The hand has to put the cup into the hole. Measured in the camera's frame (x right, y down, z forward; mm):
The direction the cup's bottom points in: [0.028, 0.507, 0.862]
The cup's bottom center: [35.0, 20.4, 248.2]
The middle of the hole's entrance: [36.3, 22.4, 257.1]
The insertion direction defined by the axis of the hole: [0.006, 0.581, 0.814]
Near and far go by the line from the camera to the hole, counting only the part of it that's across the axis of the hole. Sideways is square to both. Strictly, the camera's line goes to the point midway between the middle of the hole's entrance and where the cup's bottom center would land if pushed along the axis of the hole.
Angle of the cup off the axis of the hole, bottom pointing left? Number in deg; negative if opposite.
0
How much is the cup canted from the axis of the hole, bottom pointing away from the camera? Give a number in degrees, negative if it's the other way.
5
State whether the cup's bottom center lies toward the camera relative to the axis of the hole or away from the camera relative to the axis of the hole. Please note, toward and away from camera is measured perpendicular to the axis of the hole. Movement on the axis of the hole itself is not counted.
Toward
